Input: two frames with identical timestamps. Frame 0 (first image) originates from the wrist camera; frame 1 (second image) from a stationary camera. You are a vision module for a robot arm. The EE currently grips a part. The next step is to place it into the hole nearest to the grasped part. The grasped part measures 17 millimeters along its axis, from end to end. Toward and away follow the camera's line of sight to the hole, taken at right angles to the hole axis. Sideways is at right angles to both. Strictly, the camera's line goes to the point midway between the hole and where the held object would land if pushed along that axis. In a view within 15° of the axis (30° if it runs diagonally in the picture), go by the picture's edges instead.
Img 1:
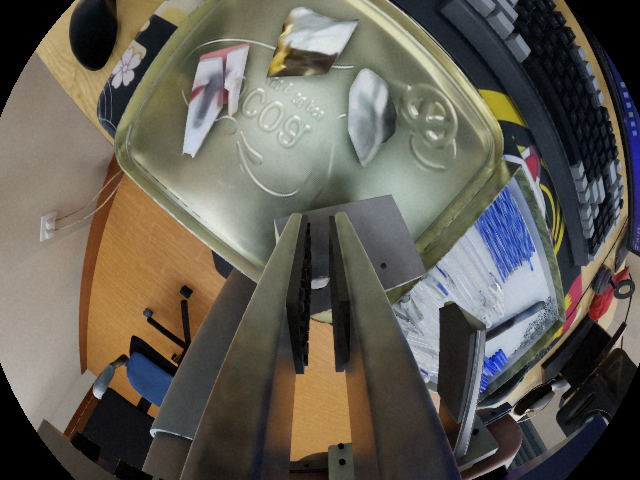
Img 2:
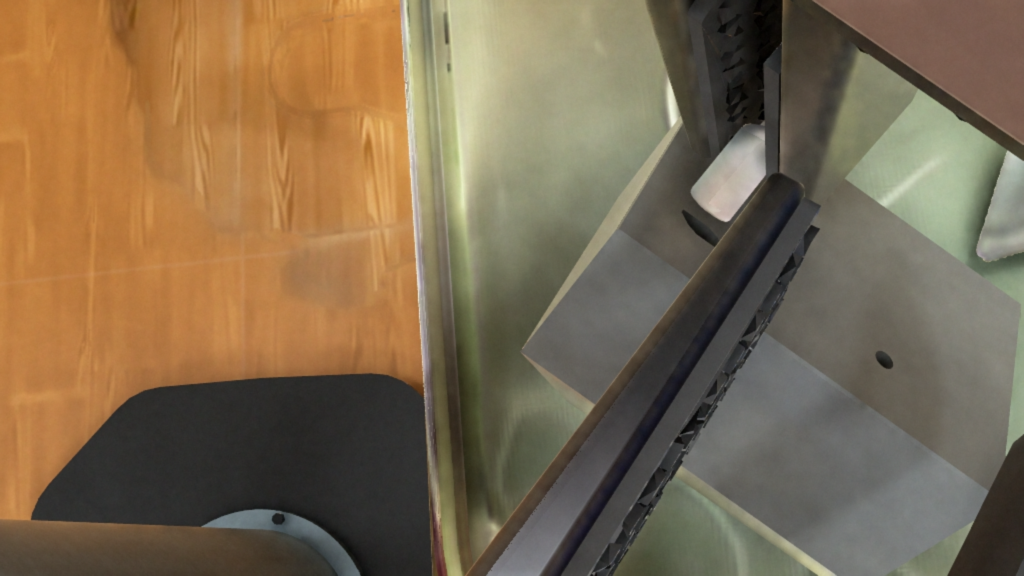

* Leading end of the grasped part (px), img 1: [316, 286]
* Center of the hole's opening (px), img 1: [319, 286]
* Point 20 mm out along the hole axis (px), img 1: [326, 276]
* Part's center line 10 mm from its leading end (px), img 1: [319, 282]
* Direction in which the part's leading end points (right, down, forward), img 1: [-0.12, 0.37, 0.92]
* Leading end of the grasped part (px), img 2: [706, 209]
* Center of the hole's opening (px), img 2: [702, 230]
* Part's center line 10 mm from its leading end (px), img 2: [744, 162]
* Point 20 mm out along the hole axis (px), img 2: [783, 138]
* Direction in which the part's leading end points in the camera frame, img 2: [-0.41, 0.60, 0.69]
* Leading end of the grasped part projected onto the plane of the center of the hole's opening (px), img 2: [692, 225]
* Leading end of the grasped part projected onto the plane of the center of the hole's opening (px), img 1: [315, 288]
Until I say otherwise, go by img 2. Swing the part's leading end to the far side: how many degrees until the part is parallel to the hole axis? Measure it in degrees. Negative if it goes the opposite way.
0
